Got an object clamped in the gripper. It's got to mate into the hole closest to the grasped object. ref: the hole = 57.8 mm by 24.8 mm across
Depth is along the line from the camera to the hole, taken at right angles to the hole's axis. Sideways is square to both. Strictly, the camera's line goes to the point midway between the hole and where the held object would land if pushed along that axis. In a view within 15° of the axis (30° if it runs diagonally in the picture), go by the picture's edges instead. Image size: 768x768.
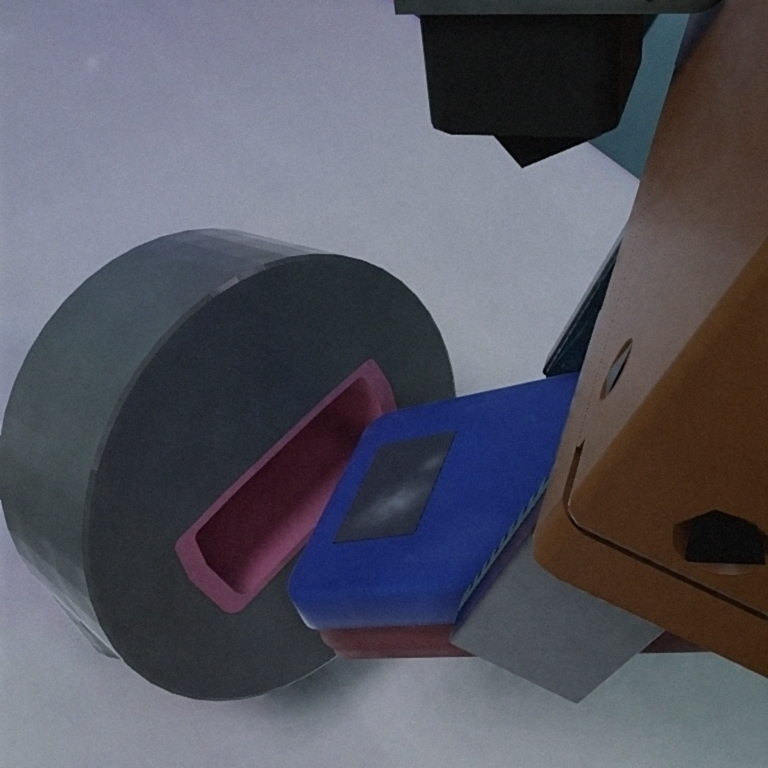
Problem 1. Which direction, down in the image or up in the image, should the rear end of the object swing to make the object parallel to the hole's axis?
down
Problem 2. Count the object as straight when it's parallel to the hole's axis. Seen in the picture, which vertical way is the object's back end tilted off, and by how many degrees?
Up, 26.6°
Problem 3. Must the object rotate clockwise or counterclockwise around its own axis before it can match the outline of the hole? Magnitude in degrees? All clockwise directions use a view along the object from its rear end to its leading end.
clockwise, 0.7 degrees
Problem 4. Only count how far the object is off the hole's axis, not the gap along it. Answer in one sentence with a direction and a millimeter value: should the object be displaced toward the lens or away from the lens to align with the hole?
It should be displaced 2.2 mm toward the lens.
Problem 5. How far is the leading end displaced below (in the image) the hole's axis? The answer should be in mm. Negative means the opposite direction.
4.4
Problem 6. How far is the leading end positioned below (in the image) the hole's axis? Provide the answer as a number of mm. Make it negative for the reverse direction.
4.4
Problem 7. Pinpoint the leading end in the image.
[349, 532]
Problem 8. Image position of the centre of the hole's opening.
[301, 485]
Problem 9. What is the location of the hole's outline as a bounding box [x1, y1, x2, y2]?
[195, 381, 389, 590]
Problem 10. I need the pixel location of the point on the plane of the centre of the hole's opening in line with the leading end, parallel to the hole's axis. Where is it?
[298, 504]
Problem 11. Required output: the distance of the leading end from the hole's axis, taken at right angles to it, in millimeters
4.9 mm
